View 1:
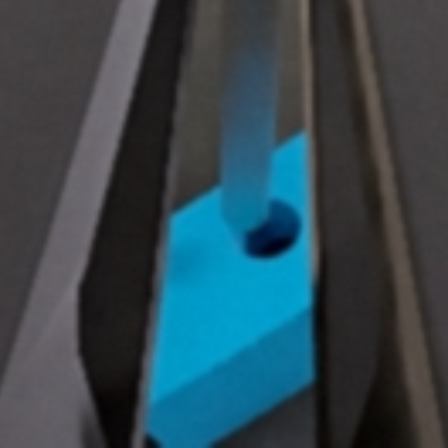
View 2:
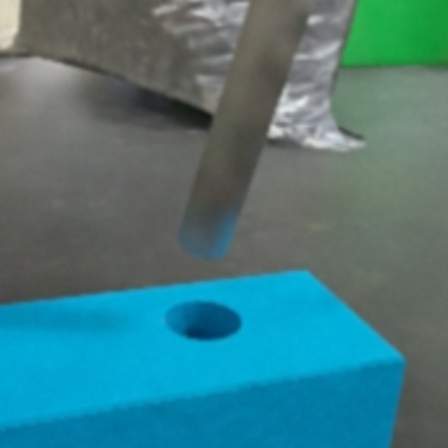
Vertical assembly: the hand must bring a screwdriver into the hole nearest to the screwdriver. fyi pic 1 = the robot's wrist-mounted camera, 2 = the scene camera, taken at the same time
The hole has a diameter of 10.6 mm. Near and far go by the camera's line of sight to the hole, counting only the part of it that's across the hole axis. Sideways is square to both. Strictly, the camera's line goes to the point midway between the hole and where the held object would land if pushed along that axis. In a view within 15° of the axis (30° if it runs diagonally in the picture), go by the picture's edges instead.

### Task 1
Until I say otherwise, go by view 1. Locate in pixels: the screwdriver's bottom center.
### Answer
x=244, y=212
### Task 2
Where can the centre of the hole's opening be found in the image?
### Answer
x=265, y=228
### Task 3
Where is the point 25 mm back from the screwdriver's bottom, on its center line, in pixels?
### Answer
x=247, y=139
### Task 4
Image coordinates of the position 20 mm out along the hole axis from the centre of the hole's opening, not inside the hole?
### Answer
x=232, y=175
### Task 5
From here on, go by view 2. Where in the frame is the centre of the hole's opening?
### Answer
x=202, y=319
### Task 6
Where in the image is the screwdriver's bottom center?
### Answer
x=200, y=247
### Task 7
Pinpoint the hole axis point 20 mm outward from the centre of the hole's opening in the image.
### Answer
x=210, y=180
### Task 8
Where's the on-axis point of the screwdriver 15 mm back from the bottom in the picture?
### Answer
x=236, y=139
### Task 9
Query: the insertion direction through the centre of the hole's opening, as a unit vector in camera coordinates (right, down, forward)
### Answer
[-0.03, 0.93, 0.37]
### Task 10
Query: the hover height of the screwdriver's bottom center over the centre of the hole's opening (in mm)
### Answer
11.7
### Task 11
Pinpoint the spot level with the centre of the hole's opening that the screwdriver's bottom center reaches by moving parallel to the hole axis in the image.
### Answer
x=196, y=328
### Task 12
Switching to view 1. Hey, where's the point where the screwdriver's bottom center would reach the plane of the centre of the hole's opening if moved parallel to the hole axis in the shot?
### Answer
x=263, y=242
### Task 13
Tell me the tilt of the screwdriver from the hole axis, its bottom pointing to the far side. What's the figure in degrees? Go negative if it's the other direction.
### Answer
+7
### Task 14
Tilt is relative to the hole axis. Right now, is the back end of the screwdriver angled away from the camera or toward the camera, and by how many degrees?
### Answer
Toward the camera, 7 degrees
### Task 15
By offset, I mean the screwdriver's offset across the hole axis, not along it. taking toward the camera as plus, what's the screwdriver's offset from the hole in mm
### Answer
+2.0 mm
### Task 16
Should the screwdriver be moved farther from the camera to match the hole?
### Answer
Yes
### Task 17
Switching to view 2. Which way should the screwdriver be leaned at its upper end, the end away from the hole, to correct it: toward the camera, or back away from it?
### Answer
Back away from it
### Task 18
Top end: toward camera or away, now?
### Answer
toward
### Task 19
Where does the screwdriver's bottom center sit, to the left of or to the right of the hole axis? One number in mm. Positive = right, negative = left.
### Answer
-0.8
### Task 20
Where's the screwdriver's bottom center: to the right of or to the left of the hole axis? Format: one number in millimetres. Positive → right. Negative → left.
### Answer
-0.8
